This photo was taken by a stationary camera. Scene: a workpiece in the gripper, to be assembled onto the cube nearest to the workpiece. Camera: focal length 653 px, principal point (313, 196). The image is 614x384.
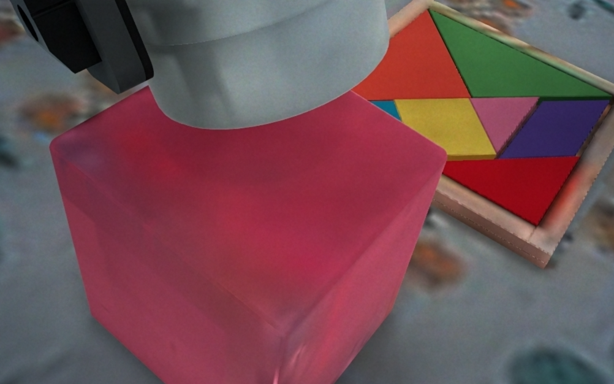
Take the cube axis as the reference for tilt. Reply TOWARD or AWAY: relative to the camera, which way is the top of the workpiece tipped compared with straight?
AWAY
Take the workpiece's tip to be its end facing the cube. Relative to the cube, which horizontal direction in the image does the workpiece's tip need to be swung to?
Left
